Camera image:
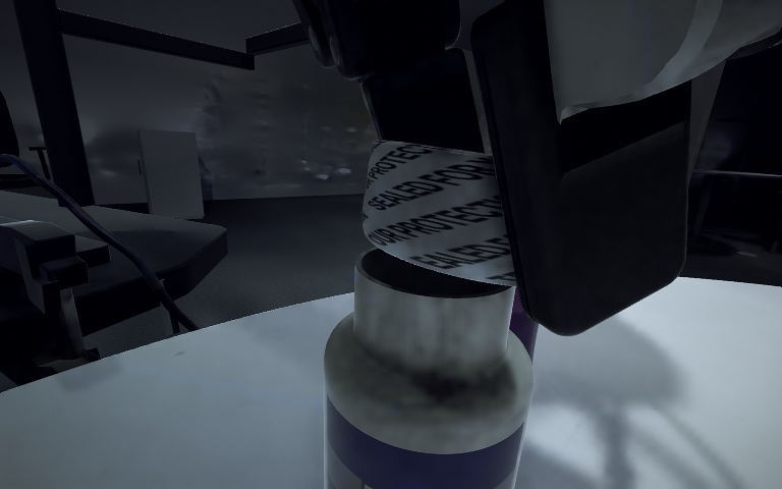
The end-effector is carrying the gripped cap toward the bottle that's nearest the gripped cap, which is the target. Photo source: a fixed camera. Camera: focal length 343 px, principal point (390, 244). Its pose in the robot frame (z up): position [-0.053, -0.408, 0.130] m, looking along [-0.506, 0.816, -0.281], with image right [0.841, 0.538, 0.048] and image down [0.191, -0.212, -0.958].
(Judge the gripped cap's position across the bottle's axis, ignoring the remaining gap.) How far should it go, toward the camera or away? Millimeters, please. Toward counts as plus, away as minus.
-6.7 mm
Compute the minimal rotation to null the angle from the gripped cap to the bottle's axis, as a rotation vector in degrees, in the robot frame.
[4, -4, 0]
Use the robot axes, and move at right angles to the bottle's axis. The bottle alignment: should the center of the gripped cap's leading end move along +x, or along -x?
-x
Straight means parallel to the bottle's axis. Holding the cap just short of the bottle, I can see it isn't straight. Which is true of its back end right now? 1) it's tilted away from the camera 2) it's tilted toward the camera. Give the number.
1
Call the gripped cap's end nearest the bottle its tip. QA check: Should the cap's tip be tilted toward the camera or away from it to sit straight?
The tip should be tilted 2.1° away from the camera.
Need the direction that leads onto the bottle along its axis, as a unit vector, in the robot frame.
[0.00, 0.00, -1.00]
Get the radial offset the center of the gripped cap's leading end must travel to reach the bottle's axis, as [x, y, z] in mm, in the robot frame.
[-7.9, 4.0, 0.0]
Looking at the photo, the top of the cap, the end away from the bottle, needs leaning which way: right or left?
left
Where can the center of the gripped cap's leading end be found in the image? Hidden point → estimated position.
(466, 246)
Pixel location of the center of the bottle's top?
(434, 264)
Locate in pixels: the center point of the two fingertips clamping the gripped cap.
(505, 256)
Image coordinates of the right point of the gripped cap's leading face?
(576, 267)
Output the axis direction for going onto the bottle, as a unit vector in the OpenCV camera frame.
[-0.05, 0.96, 0.28]
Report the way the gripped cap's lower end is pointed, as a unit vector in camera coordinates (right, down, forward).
[-0.15, 0.95, 0.26]
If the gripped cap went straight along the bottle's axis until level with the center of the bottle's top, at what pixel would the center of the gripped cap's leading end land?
(462, 278)
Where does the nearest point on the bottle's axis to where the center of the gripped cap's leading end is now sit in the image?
(436, 234)
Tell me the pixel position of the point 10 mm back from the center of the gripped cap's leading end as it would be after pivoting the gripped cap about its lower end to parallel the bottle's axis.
(472, 192)
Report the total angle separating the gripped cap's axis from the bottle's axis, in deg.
6.0
